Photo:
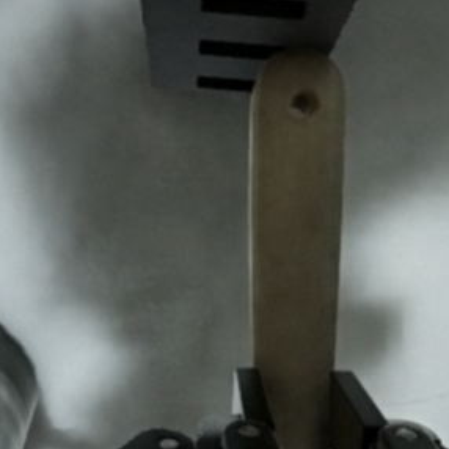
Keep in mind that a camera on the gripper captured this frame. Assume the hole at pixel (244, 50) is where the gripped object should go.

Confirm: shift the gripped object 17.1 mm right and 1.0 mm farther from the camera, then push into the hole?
No. That move goes the wrong way. Tilt the gripped object's back end 3.1 degrees left, pivoting on its leading end. Move the gripped object 17.1 mm left and 1.0 mm farther from the camera. Then guide it straight in.
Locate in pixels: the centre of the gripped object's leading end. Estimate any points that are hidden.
(298, 53)
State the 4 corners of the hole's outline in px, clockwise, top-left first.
(198, 39), (293, 47), (287, 62), (197, 54)
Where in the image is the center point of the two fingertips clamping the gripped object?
(289, 397)
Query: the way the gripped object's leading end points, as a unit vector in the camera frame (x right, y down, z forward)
[0.03, -1.00, 0.05]
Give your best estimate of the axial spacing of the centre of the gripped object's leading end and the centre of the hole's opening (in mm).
1.1 mm
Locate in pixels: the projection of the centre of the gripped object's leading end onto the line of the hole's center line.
(244, 54)
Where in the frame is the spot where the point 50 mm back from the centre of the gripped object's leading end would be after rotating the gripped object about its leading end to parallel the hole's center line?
(286, 211)
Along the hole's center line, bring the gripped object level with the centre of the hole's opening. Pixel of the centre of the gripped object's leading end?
(298, 50)
